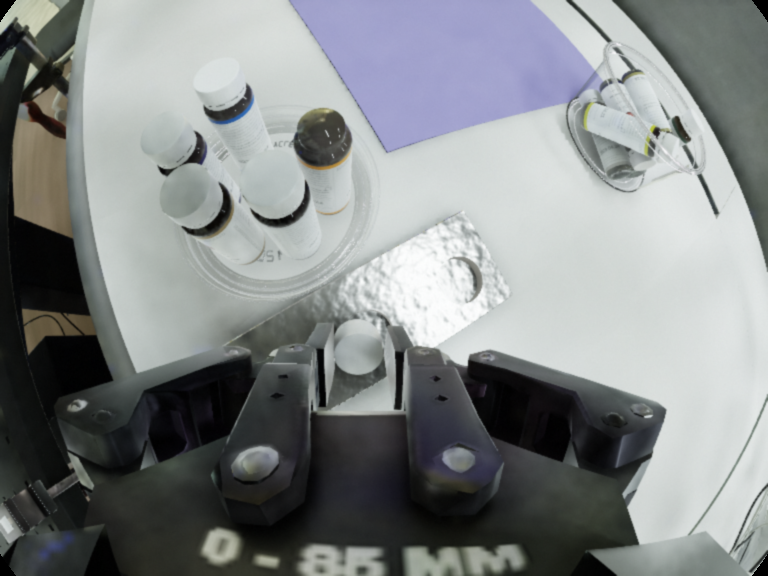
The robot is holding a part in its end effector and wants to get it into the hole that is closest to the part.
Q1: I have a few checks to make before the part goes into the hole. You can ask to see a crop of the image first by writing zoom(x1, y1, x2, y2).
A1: zoom(280, 260, 410, 390)
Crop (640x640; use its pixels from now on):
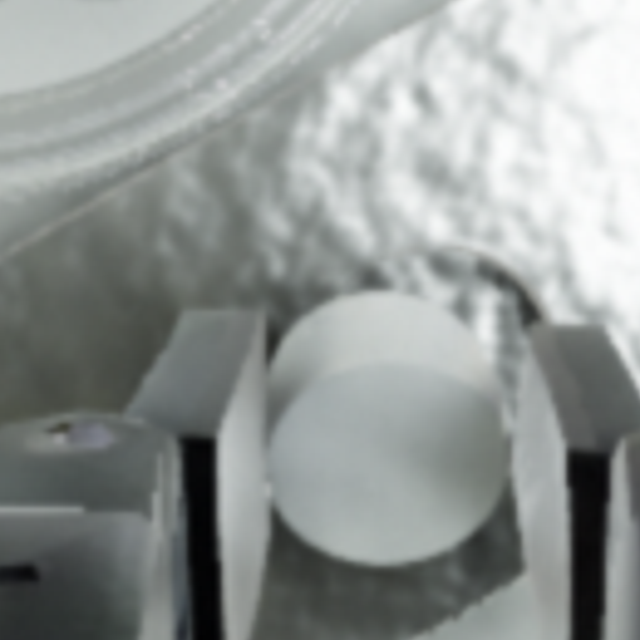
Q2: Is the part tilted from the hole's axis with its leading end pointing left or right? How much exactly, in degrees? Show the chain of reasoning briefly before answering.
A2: Leading end at [377, 389]
10 mm back along its center line: [385, 446]
If it were straight, that would be at [380, 393]
The difference has a component of 5.3 px right
At about 11.5 px/mm, that's 5.3 / 11.5 = 0.5 mm
Its back end leans asin(0.5 / 10) = 3° that way, so its leading end points left
Answer: left, 3 degrees
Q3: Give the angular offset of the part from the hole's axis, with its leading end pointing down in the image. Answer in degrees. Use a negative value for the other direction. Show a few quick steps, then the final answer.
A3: Leading end at [377, 389]
10 mm back along its center line: [385, 446]
If it were straight, that would be at [380, 393]
The difference has a component of 54.2 px down in the image
At about 11.44 px/mm, that's 54.2 / 11.44 = 4.7 mm
Its back end leans asin(4.7 / 10) = 28° that way, so its leading end points up in the image
Answer: -28
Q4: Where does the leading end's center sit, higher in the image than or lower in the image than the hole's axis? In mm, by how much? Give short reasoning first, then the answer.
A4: Leading end at [377, 389], hole at [438, 370]
Gap along the axis ≈ 13.2 mm
Pushed straight in, it lands at [374, 385]
Its miss has a component of 14.4 px down in the image
Scale that way ≈ 9.85 px/mm
Offset = 14.4 / 9.85 = 1.5 mm
Answer: lower, 1.5 mm
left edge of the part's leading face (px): [265, 390]
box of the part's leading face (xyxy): [266, 290, 488, 481]
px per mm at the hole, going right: 9.8
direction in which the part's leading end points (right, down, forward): [-0.14, -0.36, 0.92]
